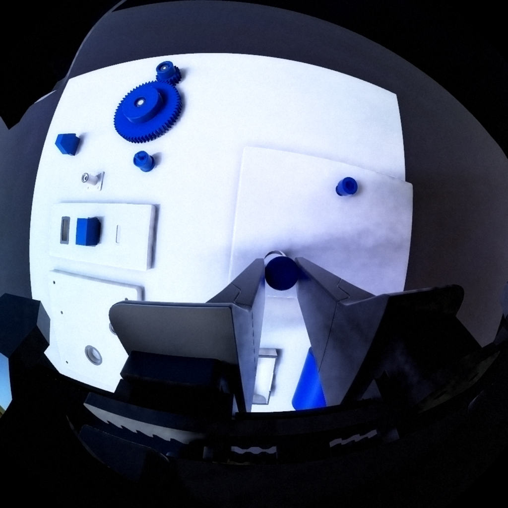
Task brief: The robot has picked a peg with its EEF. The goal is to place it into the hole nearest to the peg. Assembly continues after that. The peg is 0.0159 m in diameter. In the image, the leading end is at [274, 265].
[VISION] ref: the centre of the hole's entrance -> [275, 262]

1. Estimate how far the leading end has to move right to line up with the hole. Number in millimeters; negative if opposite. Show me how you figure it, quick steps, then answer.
Leading end at [274, 265], hole at [275, 262]
Gap along the axis ≈ 3.6 mm
Pushed straight in, it lands at [273, 264]
Its miss has a component of 2.1 px left
Scale that way ≈ 1.43 px/mm
Offset = 2.1 / 1.43 = 1.5 mm
Answer: 1.5
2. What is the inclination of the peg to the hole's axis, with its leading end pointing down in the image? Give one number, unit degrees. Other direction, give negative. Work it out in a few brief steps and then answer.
Leading end at [274, 265]
30 mm back along its center line: [278, 269]
If it were straight, that would be at [282, 272]
The difference has a component of 3.0 px up in the image
At about 1.82 px/mm, that's 3.0 / 1.82 = 1.6 mm
Its tail end leans asin(1.6 / 30) = 3° that way, so its leading end points down in the image
Answer: 3
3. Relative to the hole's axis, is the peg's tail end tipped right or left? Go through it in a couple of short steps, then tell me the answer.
Leading end at [274, 265]
30 mm back along its center line: [278, 269]
If it were straight, that would be at [282, 272]
The difference has a component of 4.1 px left
At about 1.82 px/mm, that's 4.1 / 1.82 = 2.3 mm
Its tail end leans asin(2.3 / 30) = 4° that way, so its leading end points right
Answer: left
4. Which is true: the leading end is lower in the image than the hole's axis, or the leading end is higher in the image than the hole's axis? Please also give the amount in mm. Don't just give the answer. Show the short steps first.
Leading end at [274, 265], hole at [275, 262]
Gap along the axis ≈ 3.6 mm
Pushed straight in, it lands at [273, 264]
Its miss has a component of 1.9 px down in the image
Scale that way ≈ 1.43 px/mm
Offset = 1.9 / 1.43 = 1.3 mm
Answer: 1.3 mm lower
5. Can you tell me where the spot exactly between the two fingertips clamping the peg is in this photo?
[276, 267]
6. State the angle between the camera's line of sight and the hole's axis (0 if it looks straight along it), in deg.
11
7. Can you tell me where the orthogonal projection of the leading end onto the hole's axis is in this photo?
[276, 263]
